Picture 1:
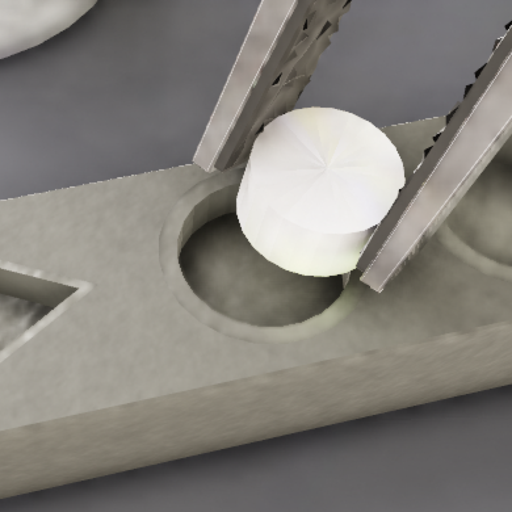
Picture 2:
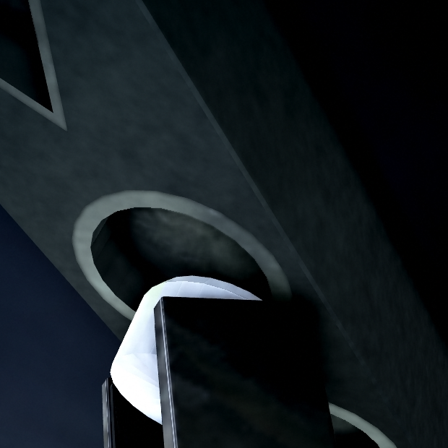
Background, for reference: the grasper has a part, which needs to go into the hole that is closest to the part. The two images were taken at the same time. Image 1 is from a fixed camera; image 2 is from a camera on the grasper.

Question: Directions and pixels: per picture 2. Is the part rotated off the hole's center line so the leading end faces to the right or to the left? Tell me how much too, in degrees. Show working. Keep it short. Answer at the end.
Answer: Leading end at (222, 323)
10 mm back along its center line: (201, 370)
If it were straight, that would be at (203, 369)
The difference has a component of 0.4 px to the left
At about 5.96 px/mm, that's 0.4 / 5.96 = 0.1 mm
Its tail end leans asin(0.1 / 10) = 1° that way, so its leading end points to the right
So: Right, 1°
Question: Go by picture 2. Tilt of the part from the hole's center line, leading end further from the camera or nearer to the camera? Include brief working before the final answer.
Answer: If it were straight, the part would be seen about 56° from end-on
It's seen about 60° from end-on
Its tail end leans 60 - 56 = 4° further from the camera, so its leading end points nearer to the camera
So: Nearer
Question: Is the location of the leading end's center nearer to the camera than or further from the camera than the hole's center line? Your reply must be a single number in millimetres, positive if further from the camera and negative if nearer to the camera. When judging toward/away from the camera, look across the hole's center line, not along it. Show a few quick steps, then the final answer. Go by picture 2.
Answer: Picture 2: leading end at (222, 323), hole at (178, 278)
Picture 1: leading end at (309, 217), hole at (264, 250)
Let g be the gap along the axis, d the offset away from picture 2's camera, and s the offset to the right in picture 2
s ≈ 10.2 mm
In picture 2 it looks 3.7 mm out along the axis: 0.82 g + 0.58 d - 0.03 s = 3.7
In picture 1 it looks 7.2 mm across the axis (right is positive): 0.94 d + 0.33 s = 7.2
Solving: g = 2.0 mm, d = 4.1 mm
So: +4.1
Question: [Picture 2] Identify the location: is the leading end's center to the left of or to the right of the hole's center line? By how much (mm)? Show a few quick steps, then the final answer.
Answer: Leading end at (222, 323), hole at (178, 278)
Gap along the axis ≈ 2.0 mm
Pushed straight in, it lands at (226, 314)
Its miss has a component of 58.1 px to the right
Scale that way ≈ 5.72 px/mm
Offset = 58.1 / 5.72 = 10.2 mm
So: Right, 10.2 mm
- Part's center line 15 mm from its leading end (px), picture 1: (325, 172)
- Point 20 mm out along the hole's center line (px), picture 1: (276, 188)
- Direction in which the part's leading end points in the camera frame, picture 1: [-0.05, 0.51, 0.86]
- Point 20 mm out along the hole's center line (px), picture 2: (133, 371)
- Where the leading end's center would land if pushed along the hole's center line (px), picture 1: (307, 223)
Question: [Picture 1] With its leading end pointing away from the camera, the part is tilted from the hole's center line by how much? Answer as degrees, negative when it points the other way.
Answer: +1
